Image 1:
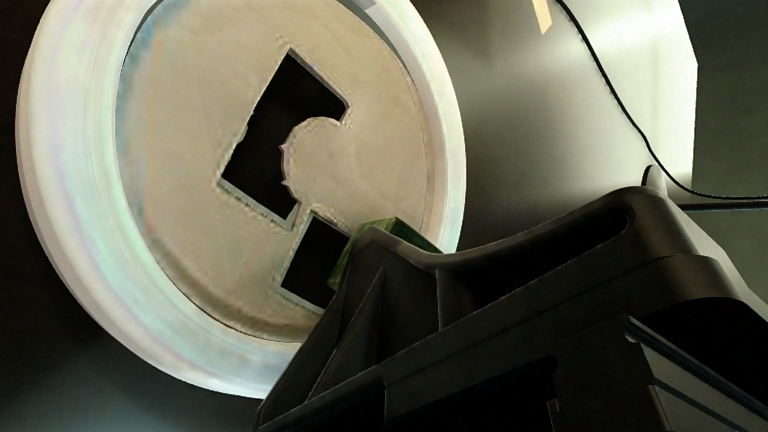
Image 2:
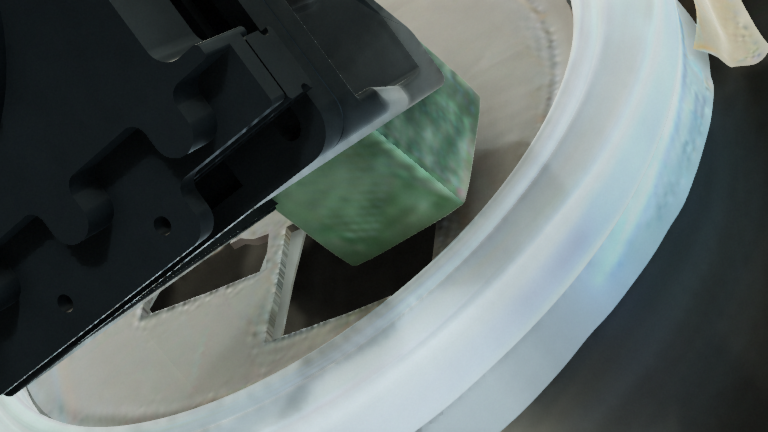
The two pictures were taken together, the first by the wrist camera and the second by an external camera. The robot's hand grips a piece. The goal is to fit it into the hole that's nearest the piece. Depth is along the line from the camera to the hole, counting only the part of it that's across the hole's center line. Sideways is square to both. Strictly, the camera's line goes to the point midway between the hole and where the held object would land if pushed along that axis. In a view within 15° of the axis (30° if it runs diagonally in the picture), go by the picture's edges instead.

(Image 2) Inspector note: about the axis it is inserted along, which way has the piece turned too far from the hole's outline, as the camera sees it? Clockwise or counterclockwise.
clockwise
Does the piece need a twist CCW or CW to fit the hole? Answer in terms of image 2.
It needs a 7° twist CCW.
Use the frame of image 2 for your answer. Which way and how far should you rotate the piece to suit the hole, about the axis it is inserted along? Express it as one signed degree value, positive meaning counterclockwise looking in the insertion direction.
+7°
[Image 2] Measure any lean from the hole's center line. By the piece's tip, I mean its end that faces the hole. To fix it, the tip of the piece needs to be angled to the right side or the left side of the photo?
It needs to be angled to the left side.
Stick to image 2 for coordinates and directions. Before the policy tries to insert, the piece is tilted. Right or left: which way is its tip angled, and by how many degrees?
Right, 13 degrees
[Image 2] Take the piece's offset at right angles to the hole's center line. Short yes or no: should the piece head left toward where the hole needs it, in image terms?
Yes
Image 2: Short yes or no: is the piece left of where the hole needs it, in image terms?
No
